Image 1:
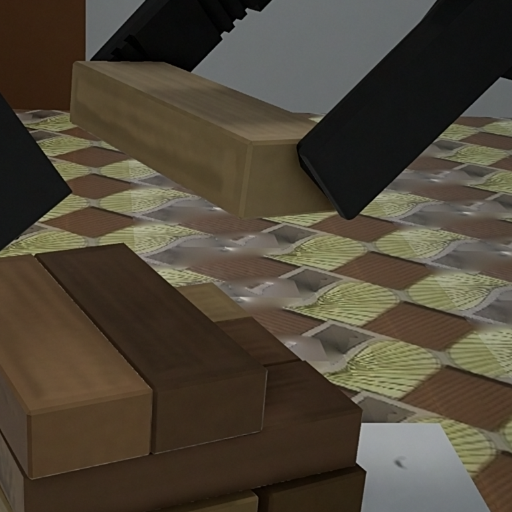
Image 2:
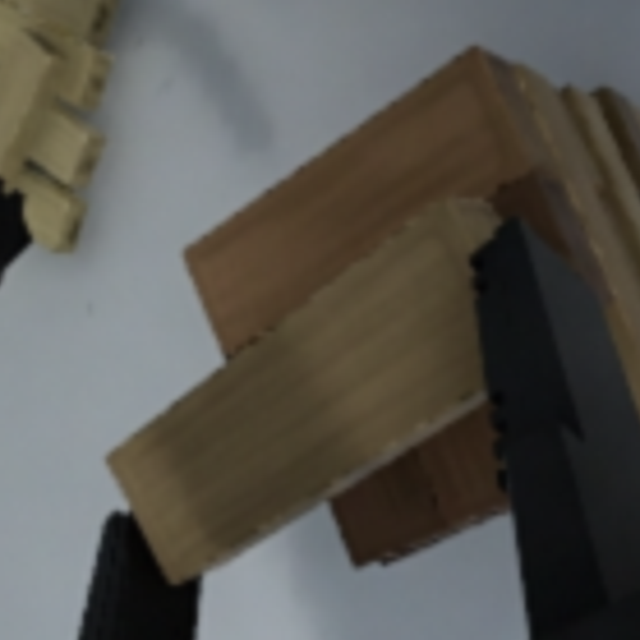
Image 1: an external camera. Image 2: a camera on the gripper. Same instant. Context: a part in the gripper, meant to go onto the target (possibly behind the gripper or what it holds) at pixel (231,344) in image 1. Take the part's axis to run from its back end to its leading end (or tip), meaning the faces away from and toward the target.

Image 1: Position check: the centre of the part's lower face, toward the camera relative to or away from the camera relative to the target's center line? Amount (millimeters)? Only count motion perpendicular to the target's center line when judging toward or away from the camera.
toward, 2.7 mm
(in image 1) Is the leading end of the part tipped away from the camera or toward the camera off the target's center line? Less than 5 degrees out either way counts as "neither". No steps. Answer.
neither
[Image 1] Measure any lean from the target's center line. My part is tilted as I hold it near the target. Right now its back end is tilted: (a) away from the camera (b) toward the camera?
a
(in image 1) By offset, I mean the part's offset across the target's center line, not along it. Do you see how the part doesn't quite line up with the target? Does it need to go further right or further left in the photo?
It needs to go further right.
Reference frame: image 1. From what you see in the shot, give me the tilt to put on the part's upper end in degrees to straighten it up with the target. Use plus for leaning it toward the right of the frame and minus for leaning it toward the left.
-3°
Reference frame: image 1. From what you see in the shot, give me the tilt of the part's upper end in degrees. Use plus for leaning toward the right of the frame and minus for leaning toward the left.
3°
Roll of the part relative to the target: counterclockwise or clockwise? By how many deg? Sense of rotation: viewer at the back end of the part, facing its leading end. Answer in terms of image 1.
counterclockwise, 6 degrees
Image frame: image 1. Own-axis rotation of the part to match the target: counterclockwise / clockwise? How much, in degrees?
clockwise, 6 degrees
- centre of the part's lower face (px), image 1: [192, 162]
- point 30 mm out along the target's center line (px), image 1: [240, 209]
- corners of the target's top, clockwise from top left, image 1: [160, 330], [253, 316], [305, 358], [205, 376]
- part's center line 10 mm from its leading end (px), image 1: [197, 111]
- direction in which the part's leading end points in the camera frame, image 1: [-0.10, 0.91, 0.40]
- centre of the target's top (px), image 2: [474, 446]
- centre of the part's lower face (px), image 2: [341, 400]
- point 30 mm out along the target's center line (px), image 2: [390, 465]
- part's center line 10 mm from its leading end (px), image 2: [304, 409]
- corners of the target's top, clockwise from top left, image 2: [398, 412], [503, 358], [557, 484], [447, 530]
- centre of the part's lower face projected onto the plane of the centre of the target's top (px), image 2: [462, 387]
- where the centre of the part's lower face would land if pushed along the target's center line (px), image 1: [183, 347]
